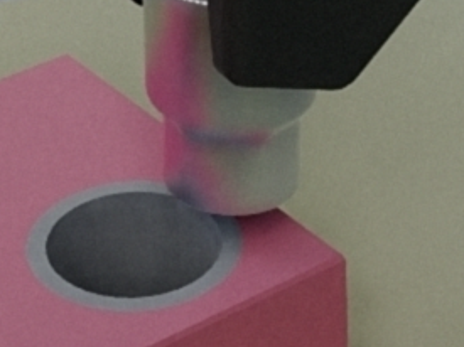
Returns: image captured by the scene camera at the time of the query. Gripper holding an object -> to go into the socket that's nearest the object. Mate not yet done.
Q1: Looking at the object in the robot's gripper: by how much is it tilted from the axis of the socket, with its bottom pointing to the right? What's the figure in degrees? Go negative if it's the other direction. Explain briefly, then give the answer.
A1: Bottom at (231, 177)
10 mm back along its center line: (231, 93)
If it were straight, that would be at (227, 94)
The difference has a component of 3.8 px to the right
At about 9.86 px/mm, that's 3.8 / 9.86 = 0.4 mm
Its rear end leans asin(0.4 / 10) = 2° that way, so its bottom points to the left
Answer: -2
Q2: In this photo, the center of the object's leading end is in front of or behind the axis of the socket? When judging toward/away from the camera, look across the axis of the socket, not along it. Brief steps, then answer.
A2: Bottom at (231, 177), socket at (133, 242)
Gap along the axis ≈ 3.6 mm
Pushed straight in, it lands at (233, 206)
Its miss has a component of 31.6 px away from the viewer
Scale that way ≈ 5.71 px/mm
Offset = 31.6 / 5.71 = 5.5 mm
Answer: behind
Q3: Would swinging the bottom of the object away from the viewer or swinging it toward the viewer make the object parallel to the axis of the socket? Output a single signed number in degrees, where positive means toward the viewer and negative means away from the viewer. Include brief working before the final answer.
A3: Bottom at (231, 177)
10 mm back along its center line: (231, 93)
If it were straight, that would be at (227, 94)
The difference has a component of 0.7 px away from the viewer
At about 5.18 px/mm, that's 0.7 / 5.18 = 0.1 mm
Its rear end leans asin(0.1 / 10) = 1° that way, so its bottom points toward the viewer
Answer: -1
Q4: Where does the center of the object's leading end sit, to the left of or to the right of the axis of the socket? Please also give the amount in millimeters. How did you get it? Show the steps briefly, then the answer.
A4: Bottom at (231, 177), socket at (133, 242)
Gap along the axis ≈ 3.6 mm
Pushed straight in, it lands at (233, 206)
Its miss has a component of 101.6 px to the right
Scale that way ≈ 9.68 px/mm
Offset = 101.6 / 9.68 = 10.5 mm
Answer: right, 10.5 mm
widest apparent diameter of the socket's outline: 177 px
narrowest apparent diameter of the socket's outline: 106 px
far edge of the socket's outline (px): (132, 191)
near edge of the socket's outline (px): (134, 298)
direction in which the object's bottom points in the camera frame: [0.05, 0.93, 0.37]
